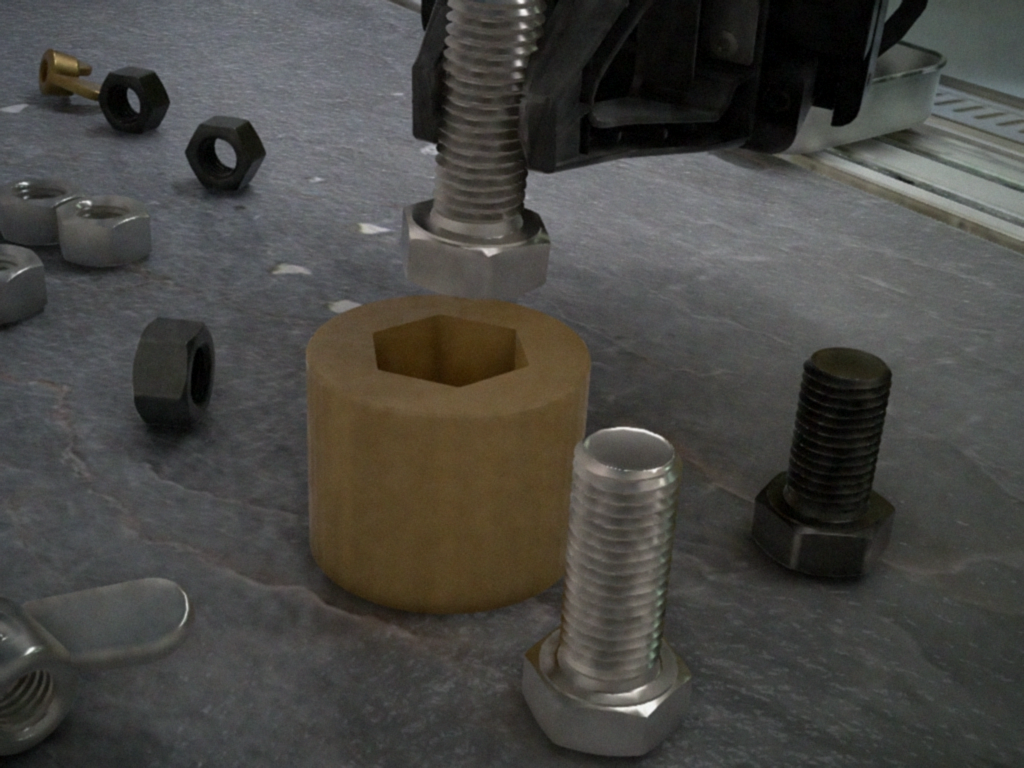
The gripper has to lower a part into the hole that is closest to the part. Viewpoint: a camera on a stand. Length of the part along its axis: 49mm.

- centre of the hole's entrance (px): [449, 348]
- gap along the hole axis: 17 mm
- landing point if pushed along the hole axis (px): [468, 358]
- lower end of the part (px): [471, 272]
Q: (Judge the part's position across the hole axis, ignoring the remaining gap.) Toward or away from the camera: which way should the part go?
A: Away from the camera
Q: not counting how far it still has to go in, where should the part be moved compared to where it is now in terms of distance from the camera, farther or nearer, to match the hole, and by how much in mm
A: farther, 4 mm
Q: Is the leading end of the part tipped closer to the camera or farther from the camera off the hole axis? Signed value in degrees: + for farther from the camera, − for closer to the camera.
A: 2
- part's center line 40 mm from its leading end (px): [493, 46]
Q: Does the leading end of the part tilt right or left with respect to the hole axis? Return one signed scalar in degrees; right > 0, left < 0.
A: -3
